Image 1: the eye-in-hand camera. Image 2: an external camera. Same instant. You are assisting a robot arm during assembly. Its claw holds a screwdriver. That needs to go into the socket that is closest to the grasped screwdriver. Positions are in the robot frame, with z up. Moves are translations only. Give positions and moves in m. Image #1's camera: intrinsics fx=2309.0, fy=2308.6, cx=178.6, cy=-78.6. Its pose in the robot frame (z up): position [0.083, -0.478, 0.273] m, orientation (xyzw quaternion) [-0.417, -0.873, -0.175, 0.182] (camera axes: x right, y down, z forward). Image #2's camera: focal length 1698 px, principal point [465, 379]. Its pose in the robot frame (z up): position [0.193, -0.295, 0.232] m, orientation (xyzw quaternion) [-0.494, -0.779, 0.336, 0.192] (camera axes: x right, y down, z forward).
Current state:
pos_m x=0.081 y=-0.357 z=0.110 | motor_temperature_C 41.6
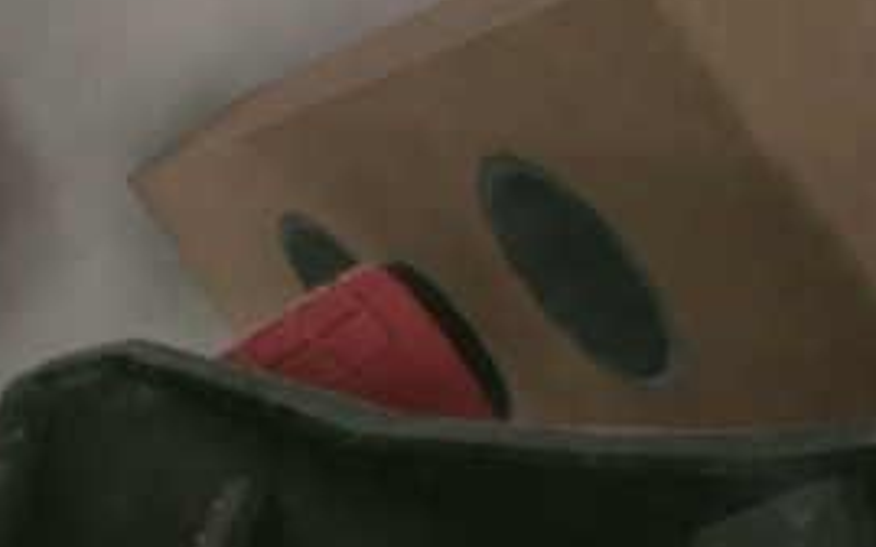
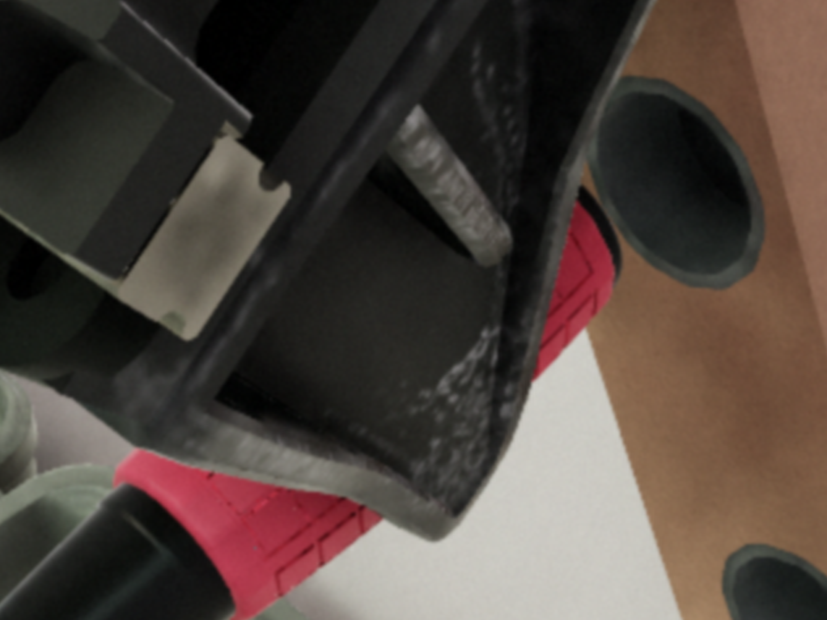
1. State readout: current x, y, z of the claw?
x=0.081 y=-0.357 z=0.110
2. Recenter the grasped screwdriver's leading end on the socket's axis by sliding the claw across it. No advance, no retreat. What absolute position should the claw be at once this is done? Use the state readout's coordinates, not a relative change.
x=0.082 y=-0.354 z=0.109
